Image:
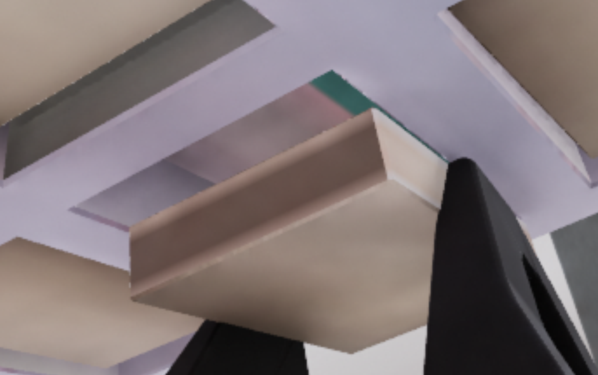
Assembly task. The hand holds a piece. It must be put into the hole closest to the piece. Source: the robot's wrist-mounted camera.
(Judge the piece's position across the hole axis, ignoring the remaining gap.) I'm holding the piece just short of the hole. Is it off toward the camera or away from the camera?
It's off away from the camera.
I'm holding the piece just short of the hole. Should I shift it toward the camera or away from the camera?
I should shift it toward the camera.
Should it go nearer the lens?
Yes
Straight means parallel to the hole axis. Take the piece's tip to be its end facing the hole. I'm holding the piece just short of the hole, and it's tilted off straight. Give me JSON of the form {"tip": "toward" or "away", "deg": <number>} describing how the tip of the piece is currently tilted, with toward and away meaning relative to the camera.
{"tip": "toward", "deg": 2}
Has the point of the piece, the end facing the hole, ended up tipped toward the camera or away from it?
Toward the camera
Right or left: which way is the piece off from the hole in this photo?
It's off to the right.
